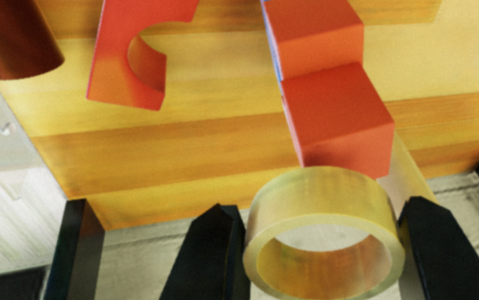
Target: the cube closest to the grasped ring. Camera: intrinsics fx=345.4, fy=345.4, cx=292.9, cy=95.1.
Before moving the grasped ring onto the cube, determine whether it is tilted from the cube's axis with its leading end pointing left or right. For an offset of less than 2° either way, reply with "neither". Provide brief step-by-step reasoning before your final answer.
Leading end at (320, 216)
10 mm back along its center line: (322, 248)
If it were straight, that would be at (331, 251)
The difference has a component of 7.1 px left
At about 3.77 px/mm, that's 7.1 / 3.77 = 1.9 mm
Its tail end leans asin(1.9 / 10) = 11° that way, so its leading end points right
=> right

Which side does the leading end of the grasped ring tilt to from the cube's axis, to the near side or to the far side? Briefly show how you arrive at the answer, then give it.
Leading end at (320, 216)
10 mm back along its center line: (322, 248)
If it were straight, that would be at (331, 251)
The difference has a component of 3.5 px to the near side
At about 1.49 px/mm, that's 3.5 / 1.49 = 2.3 mm
Its tail end leans asin(2.3 / 10) = 13° that way, so its leading end points to the far side
=> far side

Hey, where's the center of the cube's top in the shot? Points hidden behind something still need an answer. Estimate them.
(349, 164)

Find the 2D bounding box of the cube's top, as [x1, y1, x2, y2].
[300, 122, 396, 199]

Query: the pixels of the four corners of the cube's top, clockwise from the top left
(300, 148), (396, 122), (389, 176), (309, 199)

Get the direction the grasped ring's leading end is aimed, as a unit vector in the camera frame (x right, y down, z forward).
[0.02, -0.55, 0.84]

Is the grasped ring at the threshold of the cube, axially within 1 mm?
no

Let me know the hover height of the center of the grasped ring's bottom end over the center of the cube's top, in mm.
14.4

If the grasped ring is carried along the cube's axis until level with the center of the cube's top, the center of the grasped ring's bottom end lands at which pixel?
(307, 175)
